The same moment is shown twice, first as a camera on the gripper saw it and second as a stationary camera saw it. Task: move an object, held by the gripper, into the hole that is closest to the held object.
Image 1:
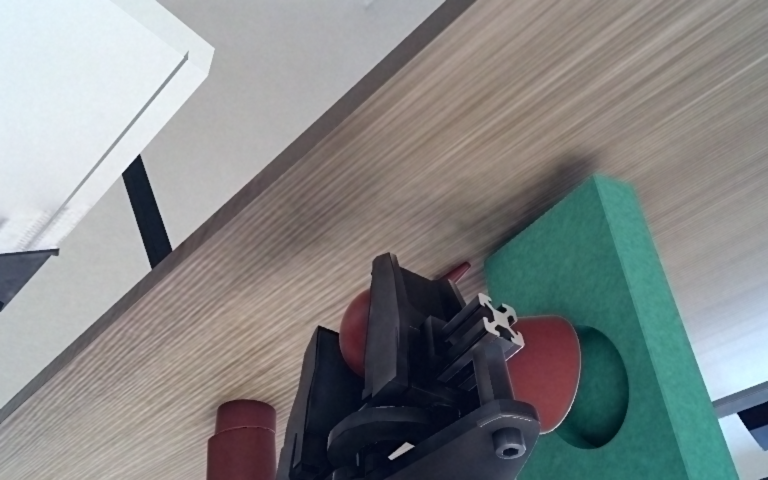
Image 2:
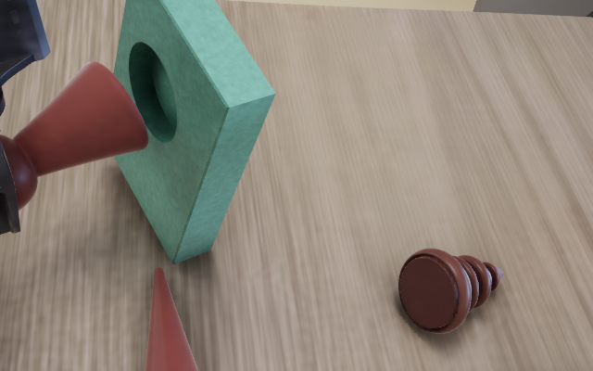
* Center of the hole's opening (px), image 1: (578, 384)
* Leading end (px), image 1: (550, 374)
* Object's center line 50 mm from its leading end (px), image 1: (406, 334)
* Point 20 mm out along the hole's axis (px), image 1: (531, 380)
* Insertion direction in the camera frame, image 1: [0.92, 0.18, 0.36]
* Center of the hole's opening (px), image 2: (152, 93)
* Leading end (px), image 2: (121, 103)
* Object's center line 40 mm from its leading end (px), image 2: (30, 158)
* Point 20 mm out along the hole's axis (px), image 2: (104, 106)
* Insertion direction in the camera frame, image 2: [0.82, -0.30, 0.49]
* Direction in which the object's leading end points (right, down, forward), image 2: [0.76, -0.54, 0.35]
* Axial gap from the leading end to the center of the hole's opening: 12.2 mm
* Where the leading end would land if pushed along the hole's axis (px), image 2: (150, 95)
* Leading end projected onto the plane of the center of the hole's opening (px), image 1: (579, 377)
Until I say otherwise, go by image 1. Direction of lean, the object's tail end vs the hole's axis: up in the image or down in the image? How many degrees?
Up, 9°
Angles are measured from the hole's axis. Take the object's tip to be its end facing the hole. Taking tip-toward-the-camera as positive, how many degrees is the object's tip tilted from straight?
13 degrees
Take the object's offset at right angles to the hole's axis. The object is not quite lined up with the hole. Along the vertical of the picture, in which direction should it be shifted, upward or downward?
Downward
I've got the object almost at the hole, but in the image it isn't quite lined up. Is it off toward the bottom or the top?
top
